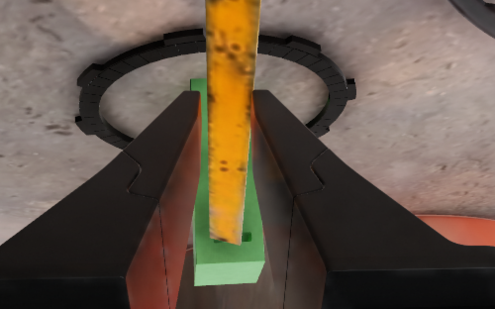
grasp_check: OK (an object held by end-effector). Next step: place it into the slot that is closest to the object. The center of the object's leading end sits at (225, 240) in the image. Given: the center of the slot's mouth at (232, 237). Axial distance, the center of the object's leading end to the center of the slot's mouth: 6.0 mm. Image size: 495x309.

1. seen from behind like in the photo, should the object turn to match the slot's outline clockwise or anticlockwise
anticlockwise
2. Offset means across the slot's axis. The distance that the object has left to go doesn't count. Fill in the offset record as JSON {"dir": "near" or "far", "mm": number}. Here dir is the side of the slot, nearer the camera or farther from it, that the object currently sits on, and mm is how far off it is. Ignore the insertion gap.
{"dir": "near", "mm": 3.5}
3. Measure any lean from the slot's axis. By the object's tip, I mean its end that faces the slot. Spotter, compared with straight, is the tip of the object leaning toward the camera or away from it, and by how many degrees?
Toward the camera, 4°
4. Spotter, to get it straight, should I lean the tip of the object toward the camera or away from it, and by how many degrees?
Away from the camera, 4°
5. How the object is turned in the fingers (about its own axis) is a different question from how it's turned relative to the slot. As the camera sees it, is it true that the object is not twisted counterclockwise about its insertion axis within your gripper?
Yes
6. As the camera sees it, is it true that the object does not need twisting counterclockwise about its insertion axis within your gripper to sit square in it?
No
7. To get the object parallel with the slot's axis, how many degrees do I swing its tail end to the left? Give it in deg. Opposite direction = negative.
-4
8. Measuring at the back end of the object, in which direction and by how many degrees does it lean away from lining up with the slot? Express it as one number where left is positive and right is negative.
+4°
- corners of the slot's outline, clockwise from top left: (213, 233), (251, 232), (252, 241), (213, 243)
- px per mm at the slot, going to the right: 2.7
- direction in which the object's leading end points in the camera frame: [-0.06, 0.52, 0.85]
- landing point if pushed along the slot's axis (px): (224, 245)
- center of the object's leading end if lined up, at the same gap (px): (233, 232)
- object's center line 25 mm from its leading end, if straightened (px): (229, 218)
